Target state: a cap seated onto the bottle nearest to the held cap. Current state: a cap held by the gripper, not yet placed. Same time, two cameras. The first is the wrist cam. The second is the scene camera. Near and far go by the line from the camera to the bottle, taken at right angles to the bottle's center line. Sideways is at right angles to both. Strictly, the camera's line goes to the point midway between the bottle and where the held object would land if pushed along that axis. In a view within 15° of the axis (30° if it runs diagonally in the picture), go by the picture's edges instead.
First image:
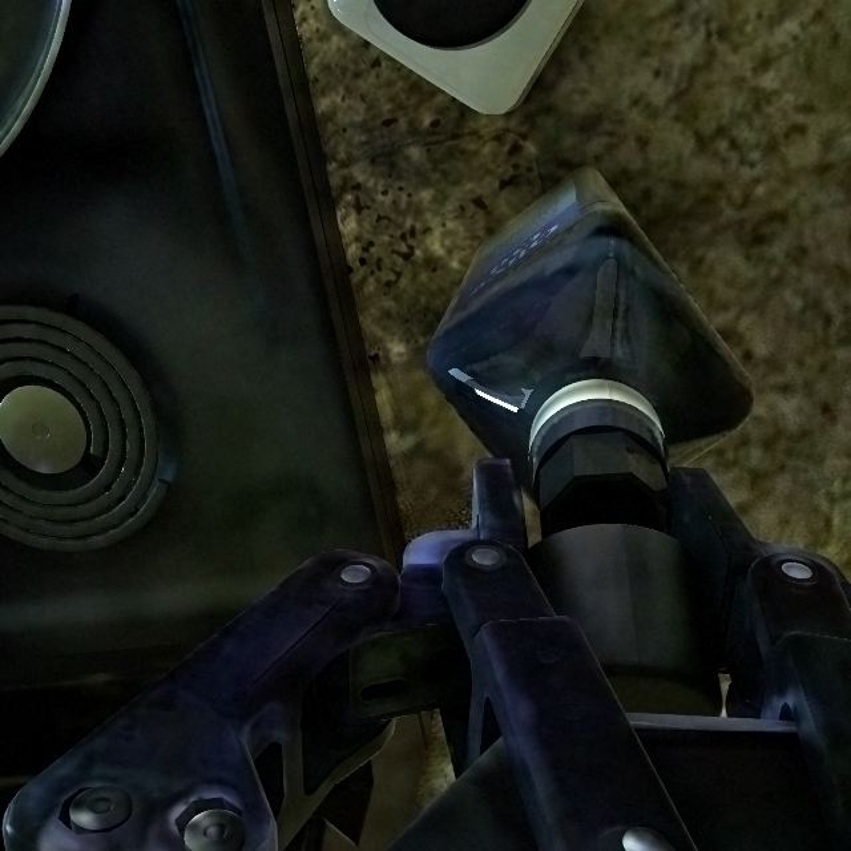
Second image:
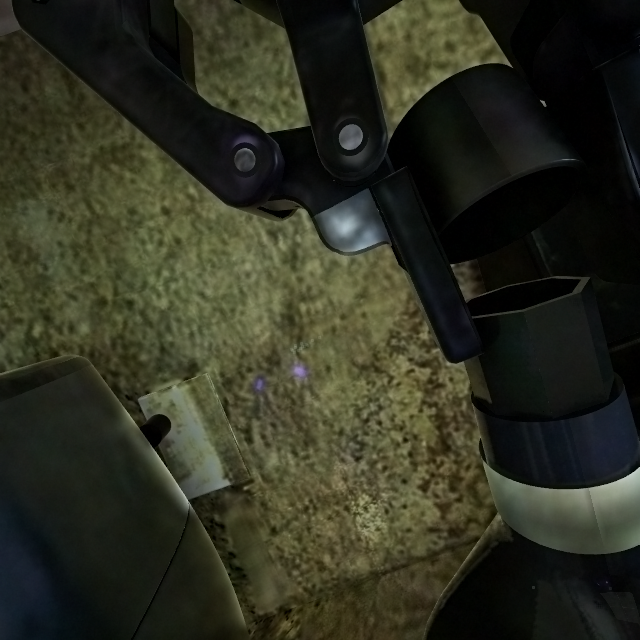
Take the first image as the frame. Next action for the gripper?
Tilt the cap's rear end 26.7° towards the camera, pivoting on its leading end. Move the cap 1.7 mm right. Then slide it straight on.
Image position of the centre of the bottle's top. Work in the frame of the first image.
(606, 533)
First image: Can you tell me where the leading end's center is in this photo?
(603, 578)
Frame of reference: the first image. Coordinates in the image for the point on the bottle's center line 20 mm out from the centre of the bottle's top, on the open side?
(614, 588)
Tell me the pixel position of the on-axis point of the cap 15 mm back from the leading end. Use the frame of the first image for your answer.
(611, 656)
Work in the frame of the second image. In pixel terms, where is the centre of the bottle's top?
(514, 296)
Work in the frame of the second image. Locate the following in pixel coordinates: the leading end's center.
(501, 222)
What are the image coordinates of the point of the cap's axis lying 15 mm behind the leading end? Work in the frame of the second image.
(469, 167)
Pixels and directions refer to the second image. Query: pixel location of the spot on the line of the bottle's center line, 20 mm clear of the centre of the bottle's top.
(488, 203)
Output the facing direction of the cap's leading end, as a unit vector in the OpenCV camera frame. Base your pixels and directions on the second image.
[0.30, 0.90, -0.33]
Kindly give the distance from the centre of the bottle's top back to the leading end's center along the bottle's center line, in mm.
15.6
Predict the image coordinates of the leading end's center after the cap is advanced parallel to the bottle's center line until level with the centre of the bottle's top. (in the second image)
(520, 293)
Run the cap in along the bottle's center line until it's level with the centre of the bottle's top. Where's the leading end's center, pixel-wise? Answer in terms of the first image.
(598, 536)
